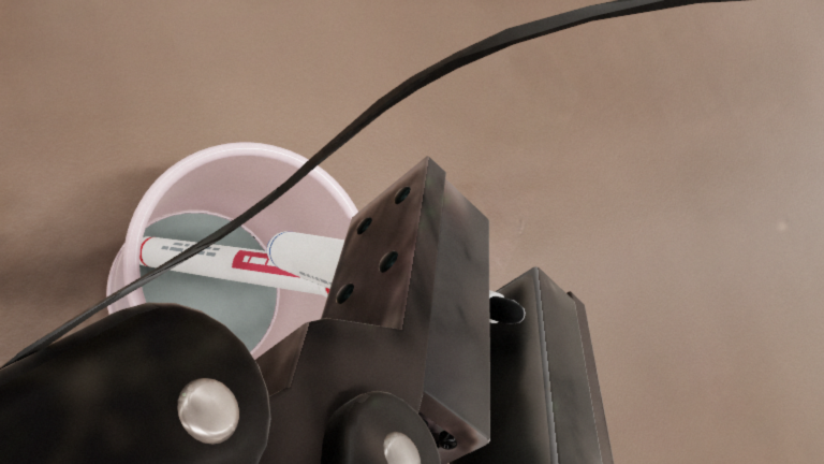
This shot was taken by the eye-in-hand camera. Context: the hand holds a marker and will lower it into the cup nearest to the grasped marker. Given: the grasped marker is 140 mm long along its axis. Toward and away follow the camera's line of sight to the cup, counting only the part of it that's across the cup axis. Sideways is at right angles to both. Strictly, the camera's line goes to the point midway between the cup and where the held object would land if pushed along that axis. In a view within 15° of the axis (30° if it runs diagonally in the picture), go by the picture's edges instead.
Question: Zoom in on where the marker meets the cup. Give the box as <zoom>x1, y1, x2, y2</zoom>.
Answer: <zoom>90, 0, 530, 440</zoom>
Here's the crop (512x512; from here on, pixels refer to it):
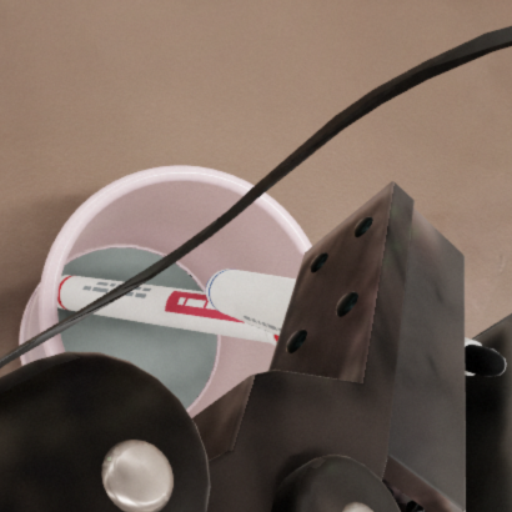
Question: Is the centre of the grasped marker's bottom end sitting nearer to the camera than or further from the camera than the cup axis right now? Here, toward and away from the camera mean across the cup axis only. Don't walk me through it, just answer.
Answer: further
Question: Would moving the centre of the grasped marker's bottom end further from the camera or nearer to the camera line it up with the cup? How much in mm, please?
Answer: nearer, 8.2 mm
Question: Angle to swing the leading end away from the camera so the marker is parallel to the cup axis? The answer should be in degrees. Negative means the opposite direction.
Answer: -10
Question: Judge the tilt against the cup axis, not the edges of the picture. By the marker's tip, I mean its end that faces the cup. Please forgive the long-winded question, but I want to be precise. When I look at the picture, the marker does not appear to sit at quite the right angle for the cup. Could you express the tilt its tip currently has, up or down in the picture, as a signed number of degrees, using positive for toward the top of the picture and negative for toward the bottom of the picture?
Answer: +10°
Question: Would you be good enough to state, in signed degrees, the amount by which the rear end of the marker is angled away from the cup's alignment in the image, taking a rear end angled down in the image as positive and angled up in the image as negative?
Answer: +10°
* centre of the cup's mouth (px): (200, 305)
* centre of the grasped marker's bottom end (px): (223, 289)
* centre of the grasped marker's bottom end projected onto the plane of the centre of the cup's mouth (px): (222, 290)
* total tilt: 14°
